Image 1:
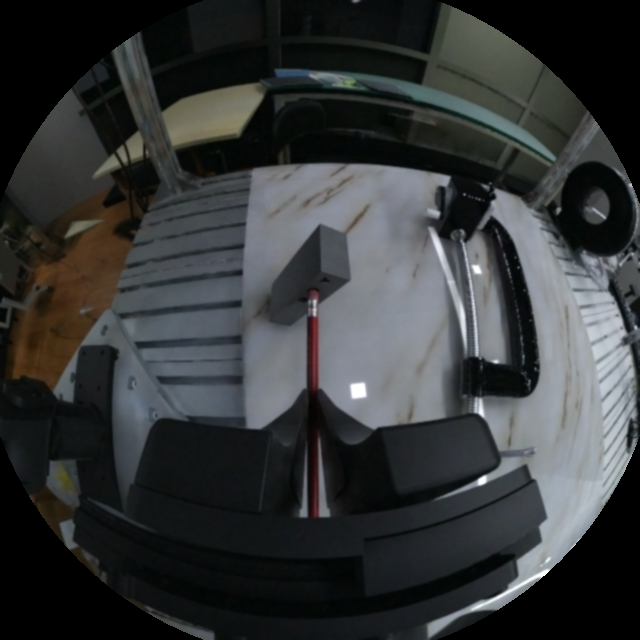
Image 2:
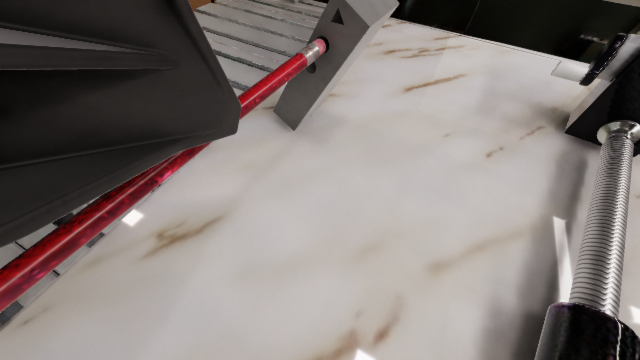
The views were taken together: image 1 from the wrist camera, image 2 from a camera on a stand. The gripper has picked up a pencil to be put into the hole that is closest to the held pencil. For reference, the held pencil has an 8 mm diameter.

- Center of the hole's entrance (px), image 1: (313, 290)
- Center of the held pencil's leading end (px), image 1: (312, 291)
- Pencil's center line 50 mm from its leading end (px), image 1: (312, 363)
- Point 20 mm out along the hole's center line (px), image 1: (313, 316)
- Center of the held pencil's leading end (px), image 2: (321, 45)
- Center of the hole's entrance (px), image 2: (322, 44)
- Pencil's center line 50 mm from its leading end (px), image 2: (261, 91)
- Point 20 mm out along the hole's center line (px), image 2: (301, 59)
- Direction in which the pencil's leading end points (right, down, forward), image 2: [0.52, -0.69, 0.50]
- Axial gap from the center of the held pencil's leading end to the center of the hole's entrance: 1 mm
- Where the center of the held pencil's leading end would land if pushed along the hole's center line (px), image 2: (322, 44)
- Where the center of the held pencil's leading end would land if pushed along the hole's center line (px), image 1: (312, 290)

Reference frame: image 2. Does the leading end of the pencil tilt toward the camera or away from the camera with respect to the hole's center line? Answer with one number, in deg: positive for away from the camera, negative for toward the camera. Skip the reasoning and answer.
-2

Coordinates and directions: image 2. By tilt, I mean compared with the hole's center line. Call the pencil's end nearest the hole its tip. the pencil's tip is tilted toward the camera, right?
yes

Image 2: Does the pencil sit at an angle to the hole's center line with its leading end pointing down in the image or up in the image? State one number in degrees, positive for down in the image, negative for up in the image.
-1
